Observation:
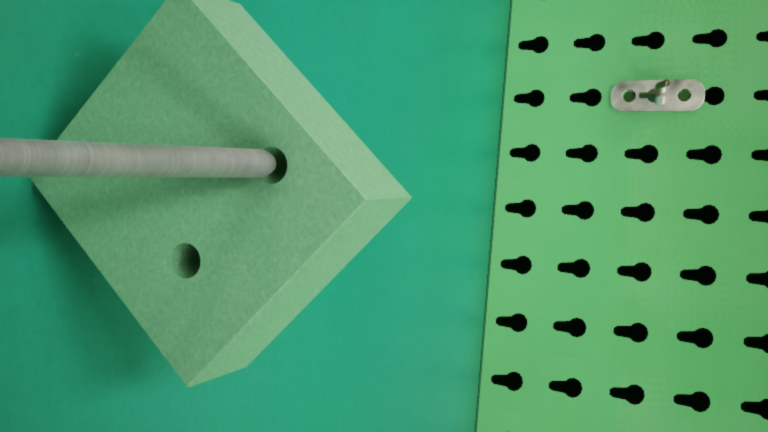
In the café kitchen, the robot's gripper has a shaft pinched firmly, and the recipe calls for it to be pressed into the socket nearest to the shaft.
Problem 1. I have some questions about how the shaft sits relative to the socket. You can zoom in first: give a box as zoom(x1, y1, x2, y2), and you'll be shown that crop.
zoom(190, 100, 320, 230)
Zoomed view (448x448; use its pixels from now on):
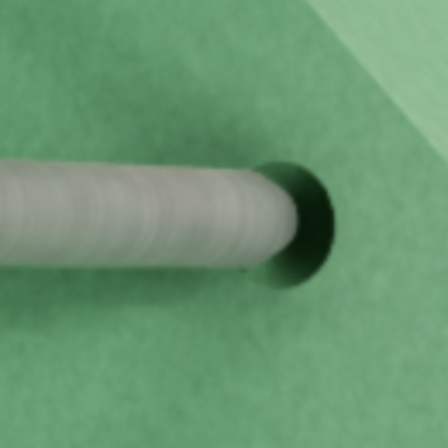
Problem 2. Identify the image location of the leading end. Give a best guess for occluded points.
[272, 219]
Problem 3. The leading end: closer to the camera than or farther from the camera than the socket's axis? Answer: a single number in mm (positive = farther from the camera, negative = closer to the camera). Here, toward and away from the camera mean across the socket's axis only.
-0.6
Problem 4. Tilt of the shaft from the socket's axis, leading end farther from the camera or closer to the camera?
closer
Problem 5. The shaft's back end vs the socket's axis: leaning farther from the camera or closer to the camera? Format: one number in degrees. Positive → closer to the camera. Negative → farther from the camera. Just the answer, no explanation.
-9
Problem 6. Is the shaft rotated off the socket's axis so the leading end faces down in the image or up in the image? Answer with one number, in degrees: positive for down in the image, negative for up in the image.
0
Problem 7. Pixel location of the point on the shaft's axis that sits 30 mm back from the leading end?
[19, 213]
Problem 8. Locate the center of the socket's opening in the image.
[279, 225]
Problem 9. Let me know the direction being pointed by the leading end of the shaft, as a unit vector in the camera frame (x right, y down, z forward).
[0.52, -0.03, 0.85]
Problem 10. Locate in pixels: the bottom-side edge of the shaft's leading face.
[271, 258]
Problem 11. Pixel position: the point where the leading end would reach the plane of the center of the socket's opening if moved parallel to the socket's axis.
[285, 219]
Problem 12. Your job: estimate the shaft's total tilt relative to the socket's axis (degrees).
9 deg
